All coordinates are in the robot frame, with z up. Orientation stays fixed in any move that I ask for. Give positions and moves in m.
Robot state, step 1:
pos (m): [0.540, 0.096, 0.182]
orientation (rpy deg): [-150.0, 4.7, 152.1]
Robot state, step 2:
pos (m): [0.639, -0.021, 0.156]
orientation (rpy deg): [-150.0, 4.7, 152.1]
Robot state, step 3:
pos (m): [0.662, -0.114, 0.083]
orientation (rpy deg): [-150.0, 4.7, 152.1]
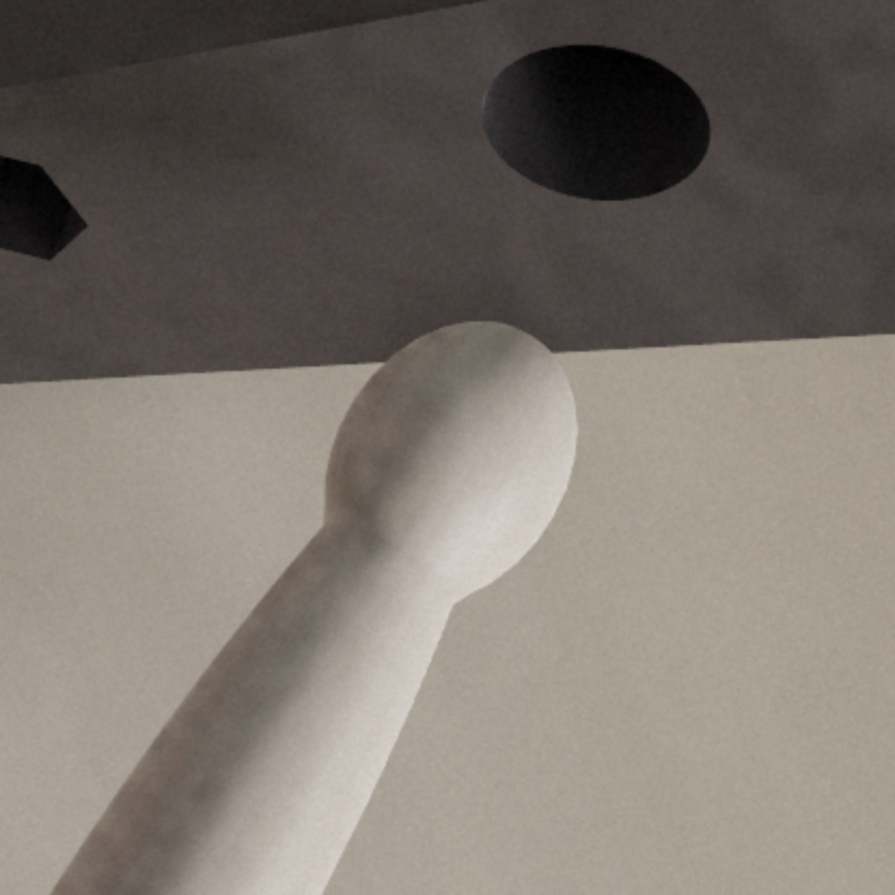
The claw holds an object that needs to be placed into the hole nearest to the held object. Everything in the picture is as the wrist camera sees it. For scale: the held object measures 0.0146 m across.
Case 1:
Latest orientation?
[-150.0, 4.7, 152.1]
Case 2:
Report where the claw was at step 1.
[0.540, 0.096, 0.182]
